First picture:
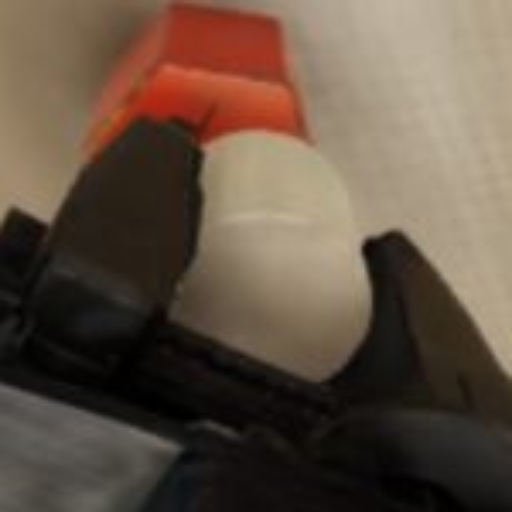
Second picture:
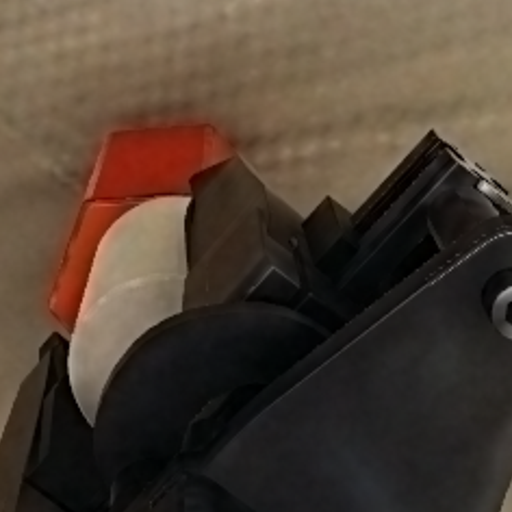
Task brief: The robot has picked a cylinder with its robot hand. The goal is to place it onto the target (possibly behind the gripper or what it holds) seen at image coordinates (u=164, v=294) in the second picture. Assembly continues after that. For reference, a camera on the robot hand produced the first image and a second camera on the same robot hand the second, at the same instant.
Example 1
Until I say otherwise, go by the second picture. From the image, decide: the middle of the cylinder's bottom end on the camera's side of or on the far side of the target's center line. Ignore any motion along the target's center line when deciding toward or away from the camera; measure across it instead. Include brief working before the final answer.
The second picture: leading end at [181, 279], target at [164, 294]
The first picture: leading end at [255, 214], target at [204, 178]
Let g be the gap along the axis, d the offset away from the second picture's camera, and s the offset to the right in the second picture
s ≈ 2.5 mm
In the second picture it looks -2.8 mm out along the axis: 0.44 g + 0.9 d - 0.01 s = -2.8
In the first picture it looks 8.3 mm across the axis (right is positive): -0.99 d + 0.12 s = 8.3
Solving: g = 10.2 mm, d = -8.1 mm
=> camera's side
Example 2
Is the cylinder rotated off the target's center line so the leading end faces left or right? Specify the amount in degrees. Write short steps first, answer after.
Leading end at [181, 279]
10 mm back along its center line: [178, 307]
If it were straight, that would be at [178, 307]
The difference has a component of 0.5 px right
At about 6.48 px/mm, that's 0.5 / 6.48 = 0.1 mm
Its rear end leans asin(0.1 / 10) = 1° that way, so its leading end points left
=> left, 1 degree
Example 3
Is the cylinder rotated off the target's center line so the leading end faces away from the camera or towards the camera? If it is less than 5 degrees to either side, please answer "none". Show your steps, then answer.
If it were straight, the cylinder would be seen about 25° from end-on
It's seen about 25° from end-on
Its rear end leans 25 - 25 = 0°
=> none
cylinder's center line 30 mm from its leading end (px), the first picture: [262, 312]
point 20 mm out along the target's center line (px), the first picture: [202, 231]
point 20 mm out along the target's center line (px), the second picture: [157, 351]
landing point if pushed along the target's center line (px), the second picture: [183, 254]
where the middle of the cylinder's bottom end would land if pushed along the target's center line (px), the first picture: [254, 188]
